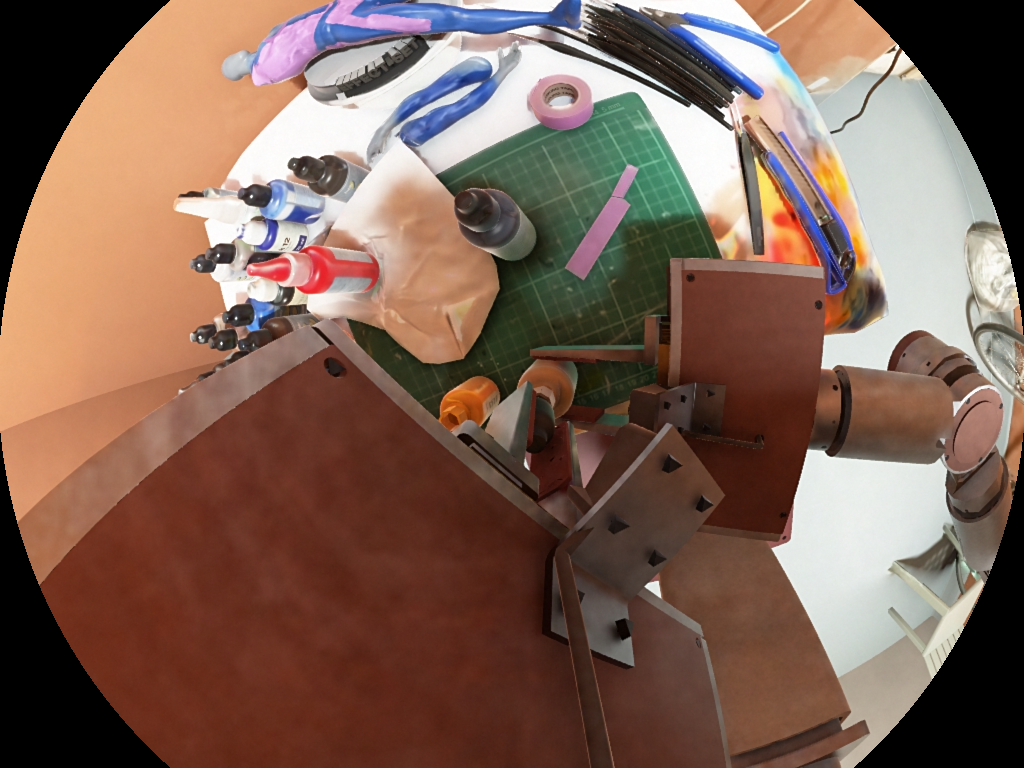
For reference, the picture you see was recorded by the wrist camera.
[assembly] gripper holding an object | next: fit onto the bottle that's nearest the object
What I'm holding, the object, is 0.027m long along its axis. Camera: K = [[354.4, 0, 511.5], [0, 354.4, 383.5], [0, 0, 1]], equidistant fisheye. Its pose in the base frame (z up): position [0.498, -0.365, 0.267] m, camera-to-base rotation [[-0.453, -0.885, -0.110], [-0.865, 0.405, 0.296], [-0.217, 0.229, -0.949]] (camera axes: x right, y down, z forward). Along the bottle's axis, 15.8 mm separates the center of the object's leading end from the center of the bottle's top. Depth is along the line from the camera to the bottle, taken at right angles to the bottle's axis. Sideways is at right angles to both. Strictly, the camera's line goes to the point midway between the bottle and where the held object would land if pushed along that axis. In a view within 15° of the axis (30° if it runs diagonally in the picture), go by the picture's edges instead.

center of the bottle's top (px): (538, 406)
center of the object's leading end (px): (533, 415)
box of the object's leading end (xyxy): [513, 396, 554, 432]
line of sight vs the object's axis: 26°
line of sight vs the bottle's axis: 19°
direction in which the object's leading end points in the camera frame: [0.05, -0.36, 0.93]
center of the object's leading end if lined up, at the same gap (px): (533, 415)
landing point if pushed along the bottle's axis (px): (538, 405)
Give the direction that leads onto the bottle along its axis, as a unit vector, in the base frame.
[0.00, 0.00, -1.00]
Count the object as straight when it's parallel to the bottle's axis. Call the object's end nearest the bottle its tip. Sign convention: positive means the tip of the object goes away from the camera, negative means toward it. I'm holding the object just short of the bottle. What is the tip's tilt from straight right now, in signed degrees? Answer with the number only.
-3
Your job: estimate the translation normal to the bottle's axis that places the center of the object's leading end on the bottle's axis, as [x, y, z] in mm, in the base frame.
[-0.2, 0.3, 0.0]
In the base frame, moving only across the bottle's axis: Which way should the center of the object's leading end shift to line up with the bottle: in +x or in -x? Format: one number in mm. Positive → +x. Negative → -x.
-0.2
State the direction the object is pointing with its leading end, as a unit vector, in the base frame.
[0.19, 0.09, -0.98]
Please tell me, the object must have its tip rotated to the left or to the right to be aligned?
To the right.
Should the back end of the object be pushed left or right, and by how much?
Left, 12°
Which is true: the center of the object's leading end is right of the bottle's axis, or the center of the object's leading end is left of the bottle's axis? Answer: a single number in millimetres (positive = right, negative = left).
0.0
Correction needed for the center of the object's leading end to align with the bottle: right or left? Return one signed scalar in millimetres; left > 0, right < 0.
0.0
